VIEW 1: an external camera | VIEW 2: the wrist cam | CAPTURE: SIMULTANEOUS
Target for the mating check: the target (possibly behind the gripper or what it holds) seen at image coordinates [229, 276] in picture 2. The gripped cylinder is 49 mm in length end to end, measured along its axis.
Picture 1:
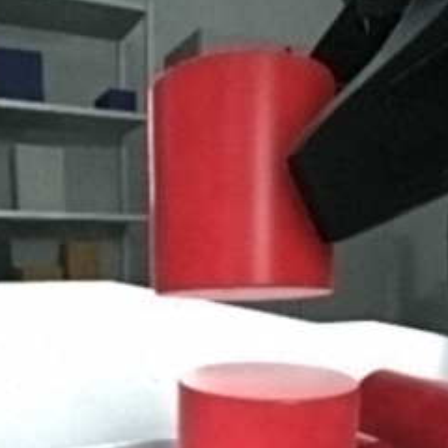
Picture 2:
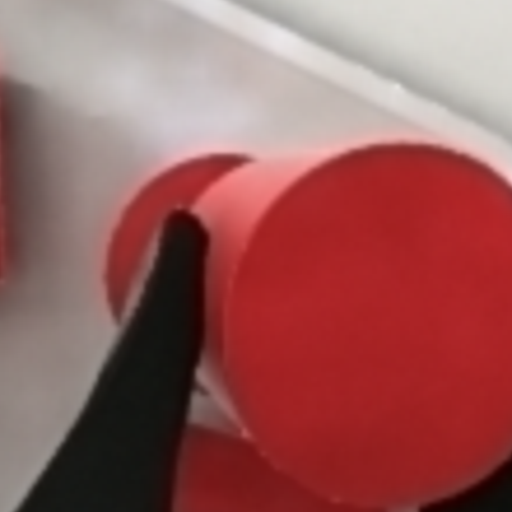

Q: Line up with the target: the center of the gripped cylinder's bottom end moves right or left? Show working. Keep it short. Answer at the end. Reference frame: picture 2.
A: Leading end at [299, 289], target at [229, 276]
Gap along the axis ≈ 19.6 mm
Pushed straight on, it lands at [284, 288]
Its miss has a component of 54.0 px right
Scale that way ≈ 5.38 px/mm
Offset = 54.0 / 5.38 = 10.0 mm
So: Left
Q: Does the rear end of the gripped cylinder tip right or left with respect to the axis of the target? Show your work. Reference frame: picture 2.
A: Leading end at [299, 289]
30 mm back along its center line: [356, 312]
If it were straight, that would be at [332, 292]
The difference has a component of 23.8 px right
At about 7.09 px/mm, that's 23.8 / 7.09 = 3.4 mm
Its rear end leans asin(3.4 / 30) = 7° that way, so its leading end points left
So: Right
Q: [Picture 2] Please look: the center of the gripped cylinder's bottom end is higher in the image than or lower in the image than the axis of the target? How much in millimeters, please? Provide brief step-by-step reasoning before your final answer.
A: Leading end at [299, 289], target at [229, 276]
Gap along the axis ≈ 19.6 mm
Pushed straight on, it lands at [284, 288]
Its miss has a component of 12.4 px down in the image
Scale that way ≈ 5.4 px/mm
Offset = 12.4 / 5.4 = 2.3 mm
So: Lower, 2.3 mm
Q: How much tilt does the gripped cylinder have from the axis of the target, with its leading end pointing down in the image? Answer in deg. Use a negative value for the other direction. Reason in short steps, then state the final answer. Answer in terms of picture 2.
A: Leading end at [299, 289]
30 mm back along its center line: [356, 312]
If it were straight, that would be at [332, 292]
The difference has a component of 19.8 px down in the image
At about 7.24 px/mm, that's 19.8 / 7.24 = 2.7 mm
Its rear end leans asin(2.7 / 30) = 5° that way, so its leading end points up in the image
So: -5
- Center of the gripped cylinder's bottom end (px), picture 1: [242, 295]
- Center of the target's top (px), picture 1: [267, 377]
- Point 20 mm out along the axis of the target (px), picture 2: [239, 276]
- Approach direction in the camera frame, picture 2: [-0.20, -0.08, 0.98]
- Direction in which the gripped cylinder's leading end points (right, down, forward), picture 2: [-0.31, -0.16, 0.94]
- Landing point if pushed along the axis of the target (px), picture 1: [239, 370]
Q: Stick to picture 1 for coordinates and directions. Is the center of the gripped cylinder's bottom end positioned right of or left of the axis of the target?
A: Left
